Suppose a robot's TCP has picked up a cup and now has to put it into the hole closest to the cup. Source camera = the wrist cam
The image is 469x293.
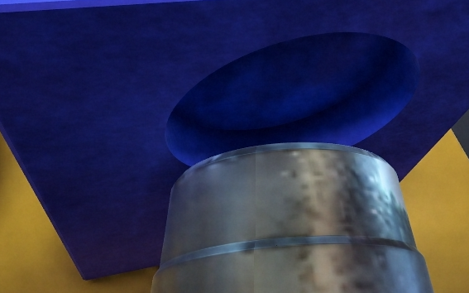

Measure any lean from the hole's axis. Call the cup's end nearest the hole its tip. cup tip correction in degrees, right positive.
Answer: -11
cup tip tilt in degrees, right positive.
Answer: 11
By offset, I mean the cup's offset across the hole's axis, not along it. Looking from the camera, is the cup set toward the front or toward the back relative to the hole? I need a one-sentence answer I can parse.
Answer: It is set toward the back.
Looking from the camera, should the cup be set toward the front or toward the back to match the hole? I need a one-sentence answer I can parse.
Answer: It should be set toward the front.
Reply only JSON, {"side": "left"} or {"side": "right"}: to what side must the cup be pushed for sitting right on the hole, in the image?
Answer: {"side": "right"}
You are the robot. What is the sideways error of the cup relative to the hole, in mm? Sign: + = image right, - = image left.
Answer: -6.1 mm
